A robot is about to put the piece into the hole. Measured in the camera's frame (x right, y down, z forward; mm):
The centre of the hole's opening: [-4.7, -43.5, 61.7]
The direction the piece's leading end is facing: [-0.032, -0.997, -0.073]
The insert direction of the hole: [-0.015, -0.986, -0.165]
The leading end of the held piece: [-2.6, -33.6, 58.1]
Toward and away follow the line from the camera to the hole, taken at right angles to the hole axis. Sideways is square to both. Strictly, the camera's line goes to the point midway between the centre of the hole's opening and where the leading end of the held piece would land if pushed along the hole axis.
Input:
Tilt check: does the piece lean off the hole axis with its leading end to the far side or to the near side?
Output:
Far side
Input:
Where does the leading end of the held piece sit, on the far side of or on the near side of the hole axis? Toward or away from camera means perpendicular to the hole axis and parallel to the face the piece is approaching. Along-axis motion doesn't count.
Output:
Near side
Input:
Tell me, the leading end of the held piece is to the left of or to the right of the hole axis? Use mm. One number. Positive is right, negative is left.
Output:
2
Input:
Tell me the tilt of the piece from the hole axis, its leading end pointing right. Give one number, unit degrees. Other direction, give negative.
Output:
-1
